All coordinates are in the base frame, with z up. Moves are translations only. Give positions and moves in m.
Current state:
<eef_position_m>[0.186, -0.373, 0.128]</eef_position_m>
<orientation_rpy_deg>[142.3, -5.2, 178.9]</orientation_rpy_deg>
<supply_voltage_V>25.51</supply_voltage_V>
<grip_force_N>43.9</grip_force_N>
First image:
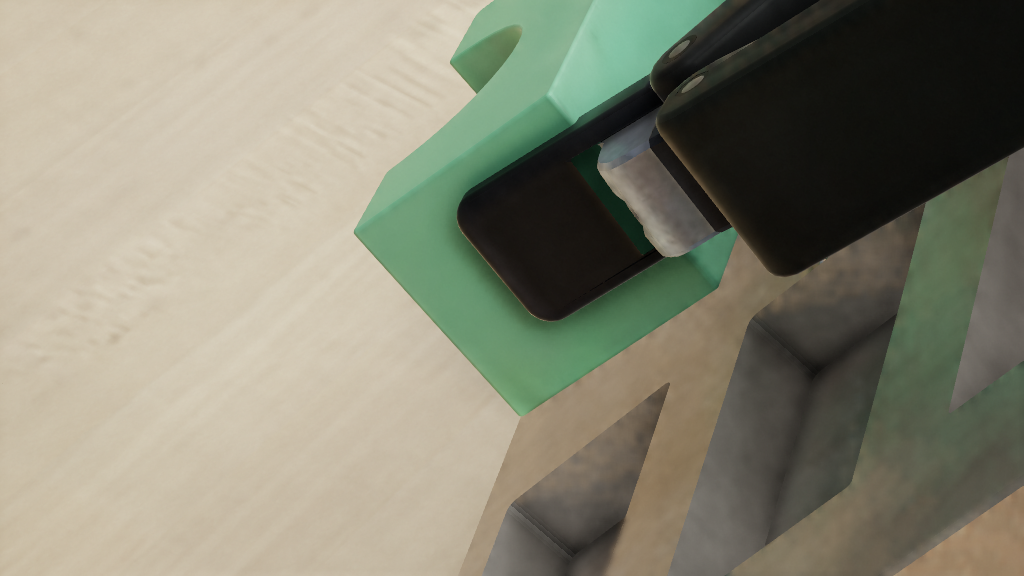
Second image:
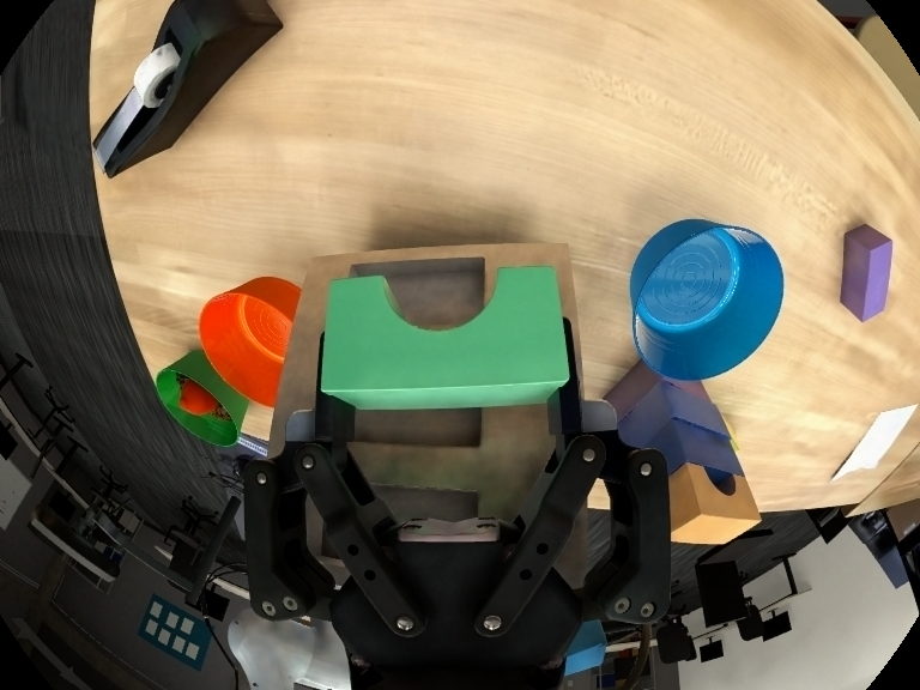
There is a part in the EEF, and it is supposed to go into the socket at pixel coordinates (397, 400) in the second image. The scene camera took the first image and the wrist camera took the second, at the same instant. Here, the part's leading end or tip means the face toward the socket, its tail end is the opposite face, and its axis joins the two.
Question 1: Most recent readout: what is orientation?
[142.3, -5.2, 178.9]
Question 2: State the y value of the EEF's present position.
-0.373 m
